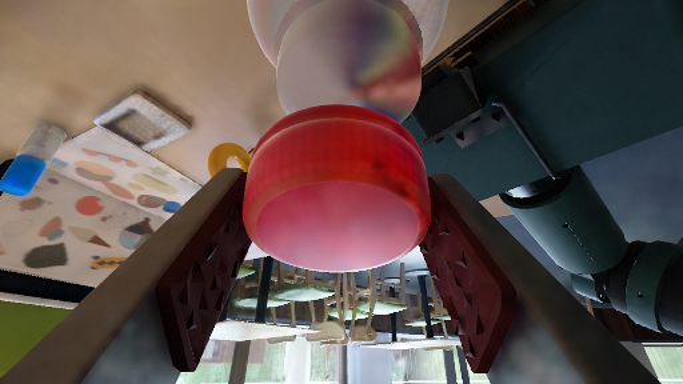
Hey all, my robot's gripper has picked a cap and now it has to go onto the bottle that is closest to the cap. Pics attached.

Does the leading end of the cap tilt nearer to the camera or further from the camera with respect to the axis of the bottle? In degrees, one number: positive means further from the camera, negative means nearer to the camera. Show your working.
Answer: Leading end at (337, 175)
10 mm back along its center line: (337, 207)
If it were straight, that would be at (337, 211)
The difference has a component of 3.4 px nearer to the camera
At about 2.02 px/mm, that's 3.4 / 2.02 = 1.7 mm
Its tail end leans asin(1.7 / 10) = 10° that way, so its leading end points further from the camera
Final answer: 10
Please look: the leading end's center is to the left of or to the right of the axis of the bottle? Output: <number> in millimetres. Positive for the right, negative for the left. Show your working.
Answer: Leading end at (337, 175), bottle at (348, 95)
Gap along the axis ≈ 17.8 mm
Pushed straight on, it lands at (337, 122)
Its miss has a component of 10.7 px to the left
Scale that way ≈ 3.79 px/mm
Offset = 10.7 / 3.79 = 2.8 mm
Final answer: -2.8
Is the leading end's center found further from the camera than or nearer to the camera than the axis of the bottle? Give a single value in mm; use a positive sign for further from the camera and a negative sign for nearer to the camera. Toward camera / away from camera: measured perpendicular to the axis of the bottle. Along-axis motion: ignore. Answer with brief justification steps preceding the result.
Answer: Leading end at (337, 175), bottle at (348, 95)
Gap along the axis ≈ 17.8 mm
Pushed straight on, it lands at (337, 122)
Its miss has a component of 26.5 px further from the camera
Scale that way ≈ 2.83 px/mm
Offset = 26.5 / 2.83 = 9.4 mm
Final answer: 9.4
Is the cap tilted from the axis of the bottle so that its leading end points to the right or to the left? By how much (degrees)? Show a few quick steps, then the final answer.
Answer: Leading end at (337, 175)
10 mm back along its center line: (337, 207)
If it were straight, that would be at (337, 211)
The difference has a component of 0.3 px to the right
At about 4.39 px/mm, that's 0.3 / 4.39 = 0.1 mm
Its tail end leans asin(0.1 / 10) = 1° that way, so its leading end points to the left
Final answer: Left, 1°
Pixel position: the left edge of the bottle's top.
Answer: (276, 95)
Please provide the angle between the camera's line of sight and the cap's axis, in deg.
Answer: 47°
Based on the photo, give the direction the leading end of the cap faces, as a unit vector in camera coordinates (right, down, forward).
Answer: [0.00, -0.76, 0.65]
